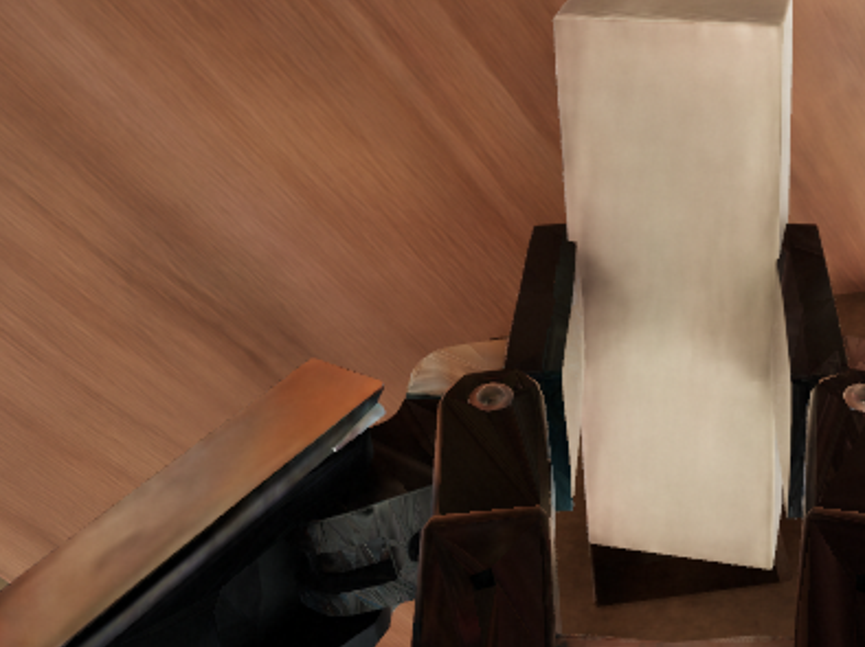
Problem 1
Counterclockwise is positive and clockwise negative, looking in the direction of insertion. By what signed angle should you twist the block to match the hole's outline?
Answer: +18°
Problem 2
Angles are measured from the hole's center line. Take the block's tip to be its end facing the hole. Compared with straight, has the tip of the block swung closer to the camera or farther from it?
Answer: closer
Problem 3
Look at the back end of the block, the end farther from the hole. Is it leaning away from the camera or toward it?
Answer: Away
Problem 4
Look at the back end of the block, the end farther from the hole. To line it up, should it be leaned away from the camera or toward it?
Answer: Toward it
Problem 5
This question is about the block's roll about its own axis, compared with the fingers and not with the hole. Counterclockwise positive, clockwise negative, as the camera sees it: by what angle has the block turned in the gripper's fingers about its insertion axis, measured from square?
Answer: -10°
